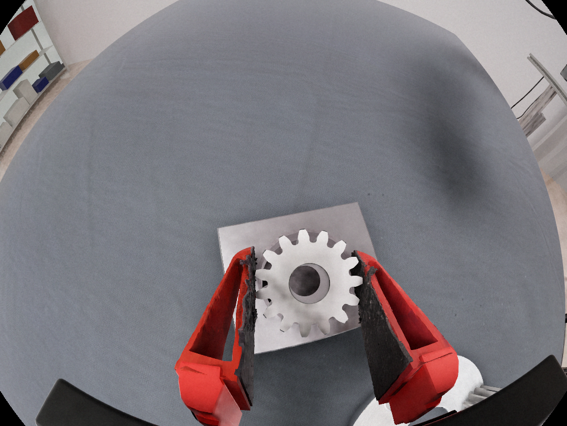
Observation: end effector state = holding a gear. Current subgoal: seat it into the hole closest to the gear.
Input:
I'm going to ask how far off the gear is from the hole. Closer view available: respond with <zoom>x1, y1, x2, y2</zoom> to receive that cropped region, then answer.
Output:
<zoom>180, 220, 370, 410</zoom>
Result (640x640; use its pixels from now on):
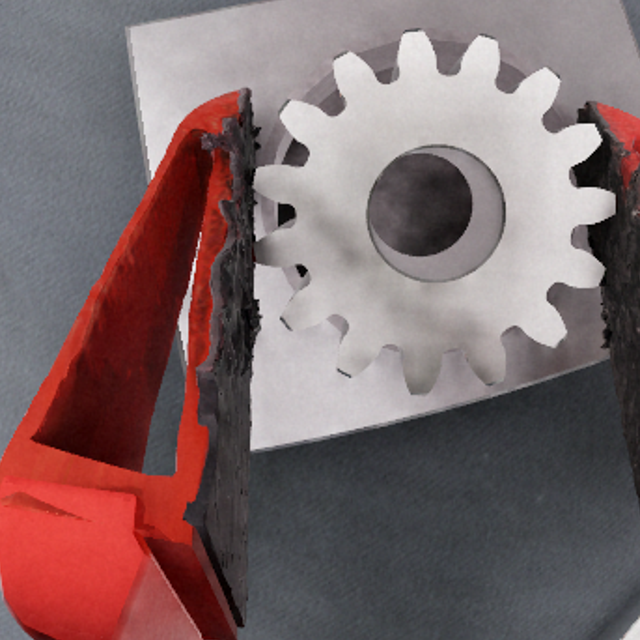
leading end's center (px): (420, 204)
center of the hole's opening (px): (430, 186)
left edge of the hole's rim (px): (272, 184)
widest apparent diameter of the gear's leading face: 291 px
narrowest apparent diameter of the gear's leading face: 285 px
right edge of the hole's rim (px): (579, 182)
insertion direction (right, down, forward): [-0.06, 0.40, 0.91]
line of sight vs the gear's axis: 5°
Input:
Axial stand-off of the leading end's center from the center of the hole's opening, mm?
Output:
Unclear from nearly end-on: roughly 0 to 13 mm. A side view would help.
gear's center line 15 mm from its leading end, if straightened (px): (438, 190)
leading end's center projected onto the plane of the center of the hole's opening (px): (416, 208)
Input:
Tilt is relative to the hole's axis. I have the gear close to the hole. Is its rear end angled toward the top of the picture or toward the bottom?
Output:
Bottom
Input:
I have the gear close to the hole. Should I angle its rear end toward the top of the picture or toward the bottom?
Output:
Top
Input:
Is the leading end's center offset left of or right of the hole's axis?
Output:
left
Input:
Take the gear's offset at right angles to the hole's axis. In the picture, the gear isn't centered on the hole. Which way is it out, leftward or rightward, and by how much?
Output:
Leftward, 2.3 mm
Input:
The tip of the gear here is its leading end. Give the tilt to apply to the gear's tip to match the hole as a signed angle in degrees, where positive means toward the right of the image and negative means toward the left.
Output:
-5°
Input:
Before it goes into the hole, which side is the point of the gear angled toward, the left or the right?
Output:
It's angled toward the right.
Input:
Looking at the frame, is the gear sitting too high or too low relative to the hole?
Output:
Too low
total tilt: 10°
